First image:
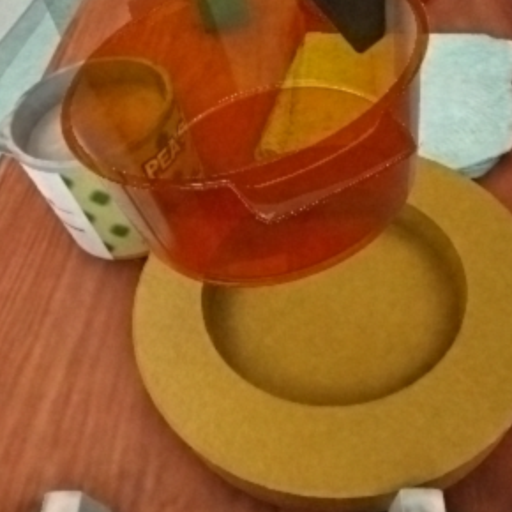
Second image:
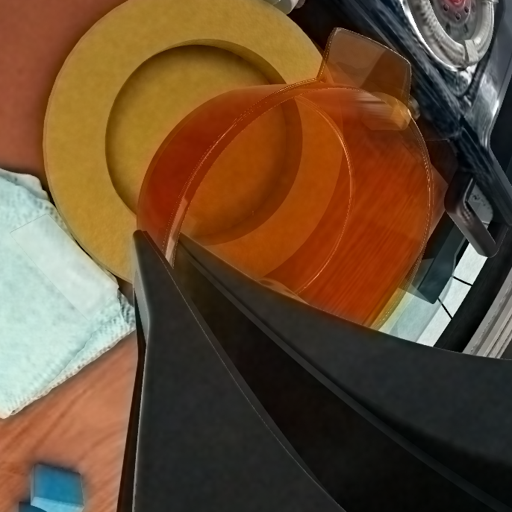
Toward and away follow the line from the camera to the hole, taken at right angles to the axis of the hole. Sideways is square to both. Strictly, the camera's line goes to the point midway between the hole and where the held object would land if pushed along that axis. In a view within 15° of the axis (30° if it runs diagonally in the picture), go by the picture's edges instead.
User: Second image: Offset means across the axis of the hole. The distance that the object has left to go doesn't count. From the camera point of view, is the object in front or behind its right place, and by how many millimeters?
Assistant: Behind, 10.5 mm

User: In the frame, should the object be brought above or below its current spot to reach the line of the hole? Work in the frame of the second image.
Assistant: Above

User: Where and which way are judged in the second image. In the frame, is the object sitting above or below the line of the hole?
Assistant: Below

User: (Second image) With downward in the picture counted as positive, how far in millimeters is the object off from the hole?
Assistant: +16.7 mm

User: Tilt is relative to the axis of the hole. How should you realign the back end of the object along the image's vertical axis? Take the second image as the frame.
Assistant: Tilt it up

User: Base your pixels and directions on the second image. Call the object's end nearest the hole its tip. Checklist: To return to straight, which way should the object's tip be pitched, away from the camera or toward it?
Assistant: The tip should be pitched 4° away from the camera.
